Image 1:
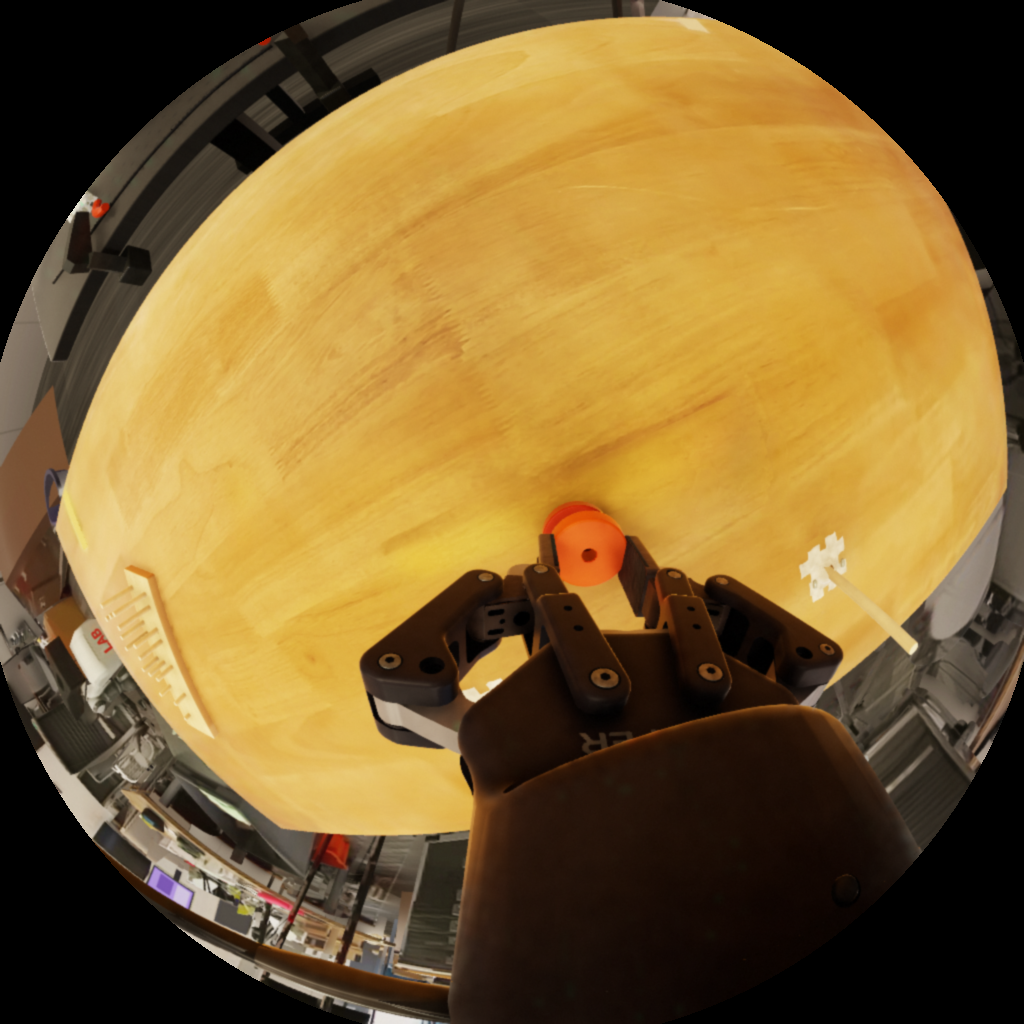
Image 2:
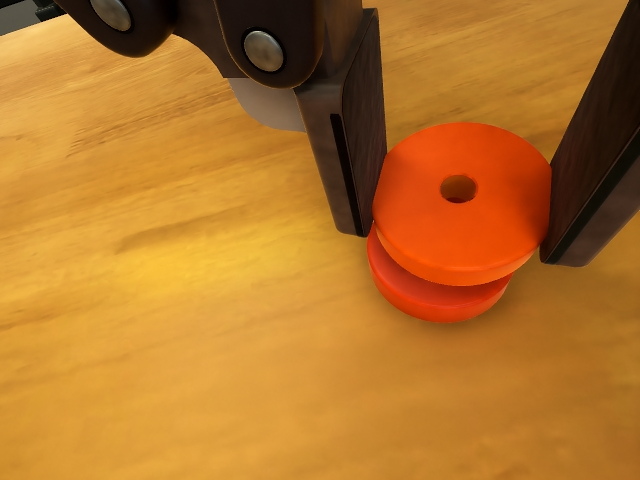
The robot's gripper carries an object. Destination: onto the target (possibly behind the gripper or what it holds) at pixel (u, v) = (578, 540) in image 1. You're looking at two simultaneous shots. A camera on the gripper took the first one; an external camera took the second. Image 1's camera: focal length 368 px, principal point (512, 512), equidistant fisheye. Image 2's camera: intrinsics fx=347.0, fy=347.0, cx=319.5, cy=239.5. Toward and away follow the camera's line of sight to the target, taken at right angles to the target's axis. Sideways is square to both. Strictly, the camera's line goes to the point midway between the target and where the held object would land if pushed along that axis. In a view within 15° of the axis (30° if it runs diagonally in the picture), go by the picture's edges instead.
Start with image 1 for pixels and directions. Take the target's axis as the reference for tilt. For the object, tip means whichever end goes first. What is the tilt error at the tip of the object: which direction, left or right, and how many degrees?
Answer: Right, 4°
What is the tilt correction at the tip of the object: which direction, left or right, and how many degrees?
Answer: Left, 4°
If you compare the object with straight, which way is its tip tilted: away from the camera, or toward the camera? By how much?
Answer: Toward the camera, 8 degrees
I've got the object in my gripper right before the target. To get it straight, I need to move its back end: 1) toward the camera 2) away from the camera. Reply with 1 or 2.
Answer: 1
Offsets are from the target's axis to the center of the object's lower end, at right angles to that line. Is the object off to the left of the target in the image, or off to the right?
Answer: It's off to the right.
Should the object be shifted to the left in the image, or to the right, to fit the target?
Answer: It should be shifted to the left.
